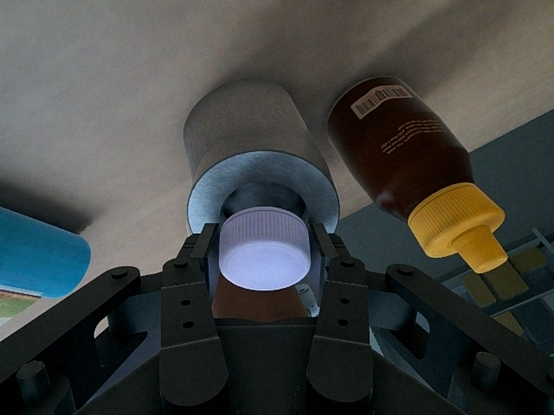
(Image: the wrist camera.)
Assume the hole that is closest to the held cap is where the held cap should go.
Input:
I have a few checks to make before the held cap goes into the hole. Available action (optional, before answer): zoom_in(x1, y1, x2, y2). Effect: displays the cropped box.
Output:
zoom_in(190, 160, 330, 300)
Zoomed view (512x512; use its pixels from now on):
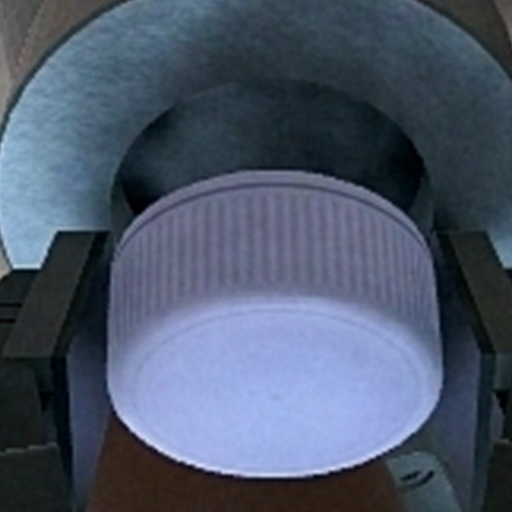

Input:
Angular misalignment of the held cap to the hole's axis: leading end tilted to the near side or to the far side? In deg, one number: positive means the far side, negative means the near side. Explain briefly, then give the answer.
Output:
If it were straight, the held cap would be seen about 40° from end-on
It's seen about 51° from end-on
Its tail end leans 51 - 40 = 11° to the far side, so its leading end points to the near side
Answer: -11

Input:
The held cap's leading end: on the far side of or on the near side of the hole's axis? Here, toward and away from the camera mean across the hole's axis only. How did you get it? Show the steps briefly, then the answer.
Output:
Leading end at [272, 273], hole at [272, 216]
Gap along the axis ≈ 6.3 mm
Pushed straight in, it lands at [272, 243]
Its miss has a component of 26.9 px to the far side
Scale that way ≈ 5.88 px/mm
Offset = 26.9 / 5.88 = 4.6 mm
Answer: Far side

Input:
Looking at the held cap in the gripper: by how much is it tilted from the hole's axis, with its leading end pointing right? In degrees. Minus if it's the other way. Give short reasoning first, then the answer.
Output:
Leading end at [272, 273]
10 mm back along its center line: [273, 336]
If it were straight, that would be at [273, 326]
The difference has a component of 1.0 px left
At about 8.05 px/mm, that's 1.0 / 8.05 = 0.1 mm
Its tail end leans asin(0.1 / 10) = 1° that way, so its leading end points right
Answer: 1
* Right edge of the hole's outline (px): [433, 212]
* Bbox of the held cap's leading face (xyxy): [112, 163, 431, 365]
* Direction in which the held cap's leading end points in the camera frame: [-0.03, -0.73, 0.69]
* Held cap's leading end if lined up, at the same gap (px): [273, 246]
